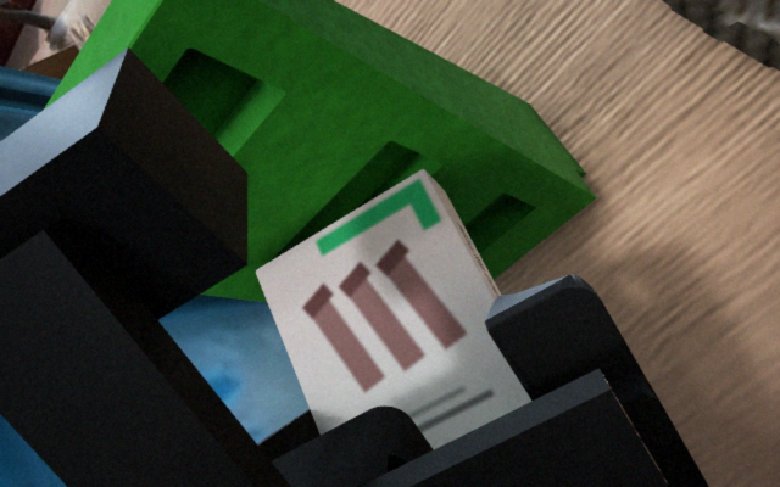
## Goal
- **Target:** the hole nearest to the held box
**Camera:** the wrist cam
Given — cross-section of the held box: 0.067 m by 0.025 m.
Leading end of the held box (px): (350, 228)
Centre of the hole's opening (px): (347, 221)
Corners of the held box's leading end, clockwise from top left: (253, 270), (423, 166), (444, 188), (289, 280)
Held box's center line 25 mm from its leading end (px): (380, 292)
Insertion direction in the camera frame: [-0.39, -0.78, 0.49]
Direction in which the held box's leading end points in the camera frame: [-0.42, -0.85, 0.33]
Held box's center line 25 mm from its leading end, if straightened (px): (378, 287)
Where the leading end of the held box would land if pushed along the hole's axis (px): (347, 220)
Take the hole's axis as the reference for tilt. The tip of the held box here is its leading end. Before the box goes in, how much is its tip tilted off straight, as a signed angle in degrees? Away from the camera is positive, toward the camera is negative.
-10°
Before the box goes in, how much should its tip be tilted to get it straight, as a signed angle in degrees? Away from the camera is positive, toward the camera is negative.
+10°
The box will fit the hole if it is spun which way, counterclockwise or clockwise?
counterclockwise
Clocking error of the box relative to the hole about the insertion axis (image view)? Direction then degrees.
CW 17 deg
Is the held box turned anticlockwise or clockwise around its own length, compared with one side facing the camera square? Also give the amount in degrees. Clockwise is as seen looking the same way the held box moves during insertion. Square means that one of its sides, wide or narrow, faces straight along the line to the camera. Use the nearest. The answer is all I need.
15° anticlockwise
